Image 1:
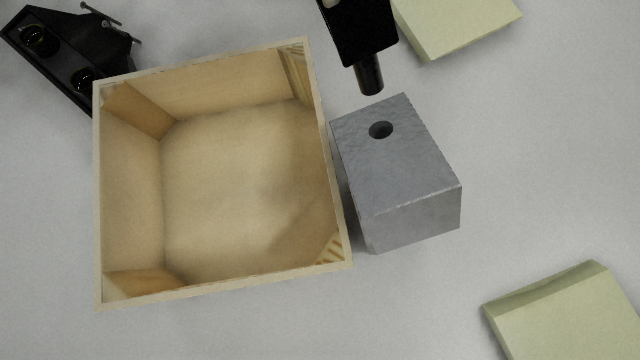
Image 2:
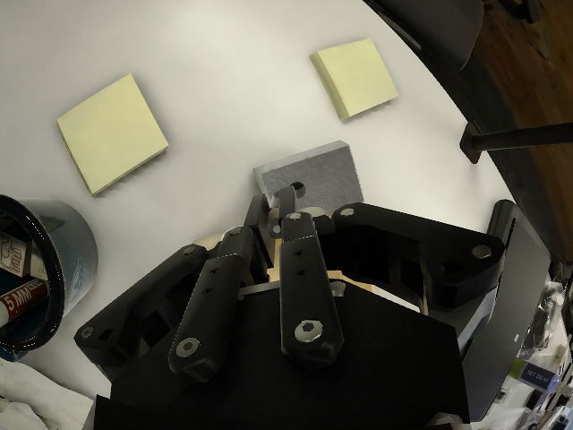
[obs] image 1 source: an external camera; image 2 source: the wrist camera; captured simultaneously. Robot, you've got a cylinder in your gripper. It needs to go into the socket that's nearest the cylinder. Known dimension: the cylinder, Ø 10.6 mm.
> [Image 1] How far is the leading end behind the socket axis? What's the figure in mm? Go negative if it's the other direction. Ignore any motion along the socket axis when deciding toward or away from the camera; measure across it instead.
9.9

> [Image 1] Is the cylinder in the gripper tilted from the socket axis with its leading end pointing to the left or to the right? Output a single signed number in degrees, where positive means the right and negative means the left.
2

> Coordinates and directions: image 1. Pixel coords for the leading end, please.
(372,87)

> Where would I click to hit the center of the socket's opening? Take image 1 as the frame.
(380,129)

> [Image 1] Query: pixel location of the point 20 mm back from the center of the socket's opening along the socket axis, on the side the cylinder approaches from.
(372,96)

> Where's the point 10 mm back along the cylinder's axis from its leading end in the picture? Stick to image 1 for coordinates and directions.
(367,68)

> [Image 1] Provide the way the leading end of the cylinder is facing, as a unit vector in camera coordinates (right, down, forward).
[0.34, 0.55, 0.76]

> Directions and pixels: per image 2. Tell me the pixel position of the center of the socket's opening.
(297,190)

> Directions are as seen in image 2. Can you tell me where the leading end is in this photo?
(280,199)

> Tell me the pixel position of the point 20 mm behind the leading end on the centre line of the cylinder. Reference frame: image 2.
(279,210)

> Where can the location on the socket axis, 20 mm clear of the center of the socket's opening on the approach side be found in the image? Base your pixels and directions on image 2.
(297,199)

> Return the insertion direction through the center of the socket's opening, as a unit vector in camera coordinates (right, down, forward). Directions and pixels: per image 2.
[0.02, -0.33, 0.94]

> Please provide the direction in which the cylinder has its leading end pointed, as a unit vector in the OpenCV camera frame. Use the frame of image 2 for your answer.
[0.02, -0.36, 0.93]

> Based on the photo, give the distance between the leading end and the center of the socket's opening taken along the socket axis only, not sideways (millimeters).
16.4

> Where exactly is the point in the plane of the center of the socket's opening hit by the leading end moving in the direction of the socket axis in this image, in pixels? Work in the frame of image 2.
(281,191)

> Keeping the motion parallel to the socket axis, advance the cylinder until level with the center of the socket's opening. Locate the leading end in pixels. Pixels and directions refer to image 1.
(378,114)
